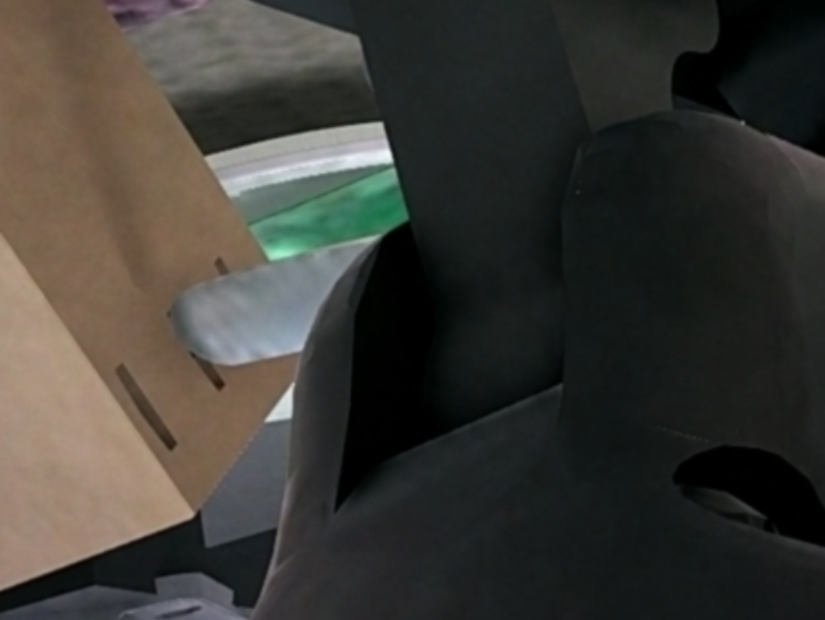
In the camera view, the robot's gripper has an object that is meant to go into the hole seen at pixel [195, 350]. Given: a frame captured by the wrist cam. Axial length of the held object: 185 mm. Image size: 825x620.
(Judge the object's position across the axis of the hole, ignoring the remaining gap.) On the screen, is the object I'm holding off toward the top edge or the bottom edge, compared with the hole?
top

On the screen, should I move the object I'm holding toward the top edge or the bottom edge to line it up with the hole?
bottom

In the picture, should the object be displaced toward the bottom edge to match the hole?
Yes

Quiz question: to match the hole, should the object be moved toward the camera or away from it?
Away from it

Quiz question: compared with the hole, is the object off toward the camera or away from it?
Toward it

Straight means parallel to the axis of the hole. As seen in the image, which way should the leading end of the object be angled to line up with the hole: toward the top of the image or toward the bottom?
bottom

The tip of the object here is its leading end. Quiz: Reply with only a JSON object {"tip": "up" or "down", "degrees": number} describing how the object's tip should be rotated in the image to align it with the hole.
{"tip": "down", "degrees": 5}

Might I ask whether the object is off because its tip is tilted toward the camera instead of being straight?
No
